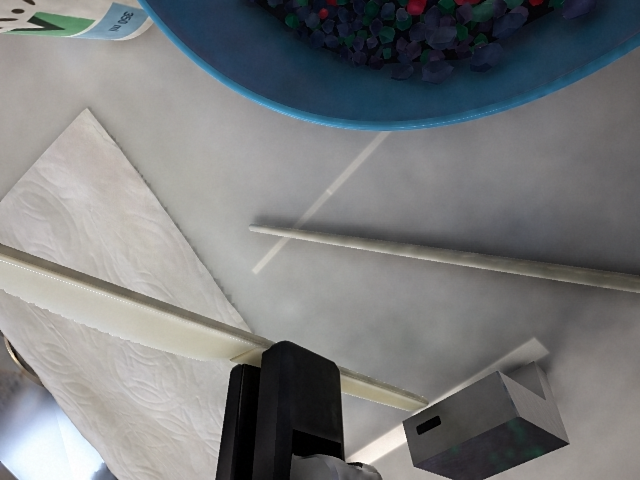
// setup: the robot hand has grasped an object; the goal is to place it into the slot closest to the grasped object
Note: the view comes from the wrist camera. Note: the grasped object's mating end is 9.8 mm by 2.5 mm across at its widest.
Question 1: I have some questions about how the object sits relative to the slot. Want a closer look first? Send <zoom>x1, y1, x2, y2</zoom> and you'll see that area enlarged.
<zoom>370, 360, 470, 460</zoom>
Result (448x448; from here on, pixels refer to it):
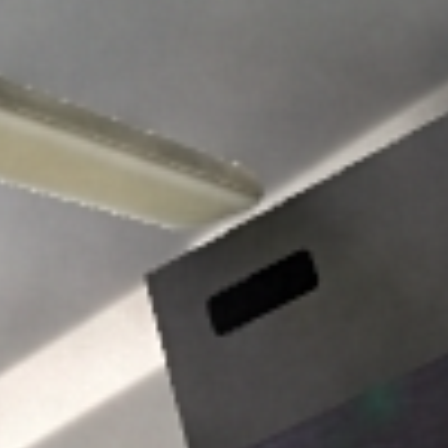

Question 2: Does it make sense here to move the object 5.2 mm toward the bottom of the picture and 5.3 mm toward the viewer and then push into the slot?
No. Tilt the object's rear end 4° toward the top of the picture and 7° away from the viewer, pivoting on its leading end. Turn it 6° anticlockwise, as seen from its rear end. Then make that move, and guide it straight in.

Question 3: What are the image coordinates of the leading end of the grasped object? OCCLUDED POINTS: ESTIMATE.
[225, 204]

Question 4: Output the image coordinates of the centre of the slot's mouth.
[261, 293]

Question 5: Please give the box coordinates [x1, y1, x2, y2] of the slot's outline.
[207, 249, 318, 335]

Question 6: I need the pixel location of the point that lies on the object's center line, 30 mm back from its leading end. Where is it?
[10, 134]

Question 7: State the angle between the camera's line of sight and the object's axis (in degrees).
31°

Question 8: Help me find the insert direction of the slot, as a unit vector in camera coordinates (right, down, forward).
[0.73, 0.48, 0.49]

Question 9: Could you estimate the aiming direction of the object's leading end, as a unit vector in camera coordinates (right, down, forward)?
[0.68, 0.42, 0.60]

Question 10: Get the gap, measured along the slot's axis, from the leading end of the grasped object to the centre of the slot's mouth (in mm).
0.7 mm

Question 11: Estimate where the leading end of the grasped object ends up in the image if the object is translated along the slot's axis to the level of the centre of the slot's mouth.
[231, 206]

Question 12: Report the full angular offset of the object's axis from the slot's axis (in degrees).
8°
